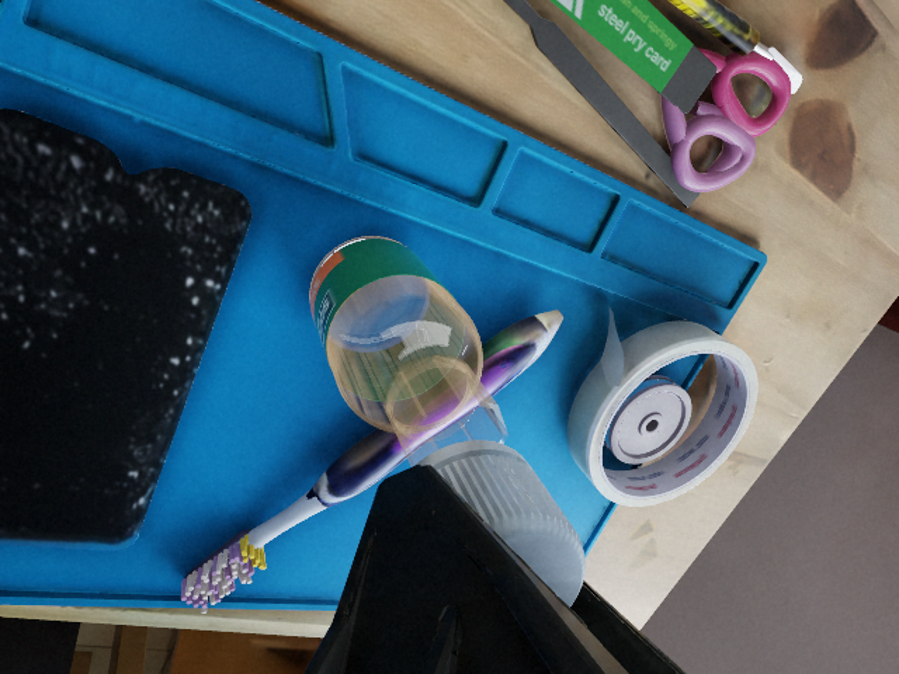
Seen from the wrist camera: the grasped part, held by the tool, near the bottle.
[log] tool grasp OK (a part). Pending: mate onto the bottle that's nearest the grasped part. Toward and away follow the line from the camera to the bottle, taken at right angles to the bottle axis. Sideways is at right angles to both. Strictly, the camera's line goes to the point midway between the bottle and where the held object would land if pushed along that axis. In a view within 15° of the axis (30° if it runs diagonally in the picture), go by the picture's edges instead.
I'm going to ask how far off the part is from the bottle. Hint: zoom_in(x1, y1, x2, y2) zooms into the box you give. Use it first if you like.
zoom_in(270, 290, 600, 620)
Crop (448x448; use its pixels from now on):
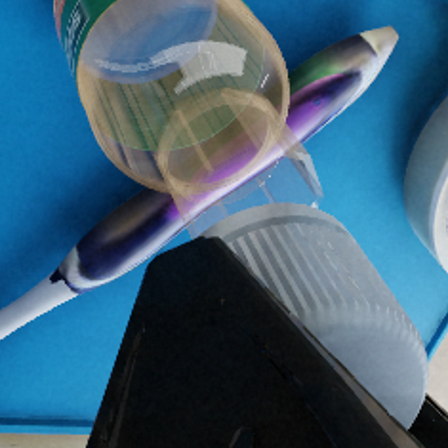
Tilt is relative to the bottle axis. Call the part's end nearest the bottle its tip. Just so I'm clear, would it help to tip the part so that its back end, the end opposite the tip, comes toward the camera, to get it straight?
No
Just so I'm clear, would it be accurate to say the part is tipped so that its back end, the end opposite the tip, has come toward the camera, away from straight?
Yes
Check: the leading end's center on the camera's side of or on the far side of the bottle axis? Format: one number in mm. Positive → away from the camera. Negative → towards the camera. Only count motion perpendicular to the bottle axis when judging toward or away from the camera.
-5.2
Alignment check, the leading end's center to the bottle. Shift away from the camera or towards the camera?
Away
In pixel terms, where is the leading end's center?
(261, 292)
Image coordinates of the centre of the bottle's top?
(255, 207)
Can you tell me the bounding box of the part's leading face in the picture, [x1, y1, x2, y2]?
[156, 202, 358, 374]
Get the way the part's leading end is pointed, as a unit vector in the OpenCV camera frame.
[-0.31, -0.41, 0.86]
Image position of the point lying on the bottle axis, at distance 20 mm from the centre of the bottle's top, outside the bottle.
(300, 282)
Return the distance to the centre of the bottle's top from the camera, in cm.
14.5 cm
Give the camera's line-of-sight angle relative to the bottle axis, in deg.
43
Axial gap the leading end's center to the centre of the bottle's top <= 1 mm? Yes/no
No
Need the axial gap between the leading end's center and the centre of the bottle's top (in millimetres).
22.4
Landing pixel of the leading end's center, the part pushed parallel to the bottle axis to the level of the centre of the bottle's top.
(215, 204)
